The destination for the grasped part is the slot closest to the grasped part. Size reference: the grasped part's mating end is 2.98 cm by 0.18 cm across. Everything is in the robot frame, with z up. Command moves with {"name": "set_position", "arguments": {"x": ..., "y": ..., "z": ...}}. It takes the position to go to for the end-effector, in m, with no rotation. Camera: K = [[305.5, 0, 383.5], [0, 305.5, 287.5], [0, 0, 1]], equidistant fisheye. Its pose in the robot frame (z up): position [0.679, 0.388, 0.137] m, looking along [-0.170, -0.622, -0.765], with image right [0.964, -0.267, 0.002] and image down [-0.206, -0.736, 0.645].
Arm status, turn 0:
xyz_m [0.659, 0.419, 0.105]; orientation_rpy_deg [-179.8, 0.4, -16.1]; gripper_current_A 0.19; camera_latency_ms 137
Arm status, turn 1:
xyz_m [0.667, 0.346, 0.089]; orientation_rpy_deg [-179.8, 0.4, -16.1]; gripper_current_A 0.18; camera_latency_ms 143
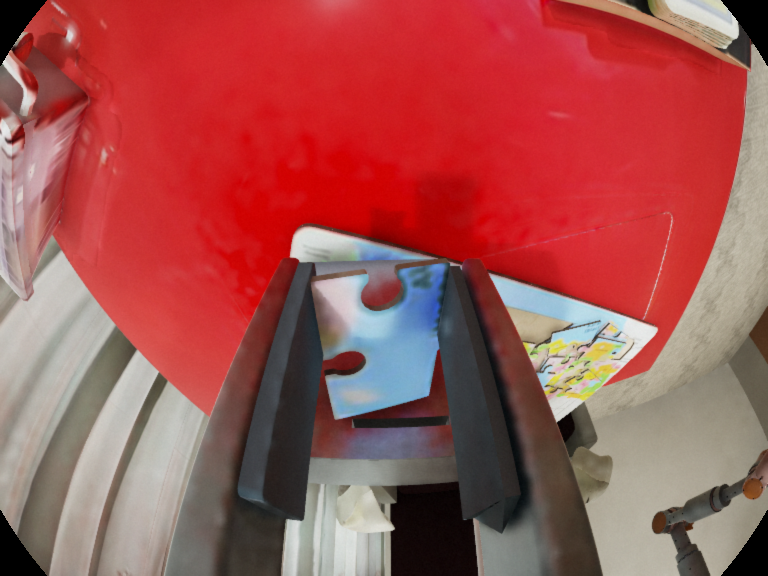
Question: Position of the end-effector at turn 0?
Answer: [0.659, 0.419, 0.105]
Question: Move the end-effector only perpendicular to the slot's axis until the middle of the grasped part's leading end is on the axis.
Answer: {"name": "set_position", "arguments": {"x": 0.673, "y": 0.345, "z": 0.091}}
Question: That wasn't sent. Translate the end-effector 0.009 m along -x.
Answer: {"name": "set_position", "arguments": {"x": 0.658, "y": 0.346, "z": 0.089}}
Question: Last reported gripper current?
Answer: 0.18 A
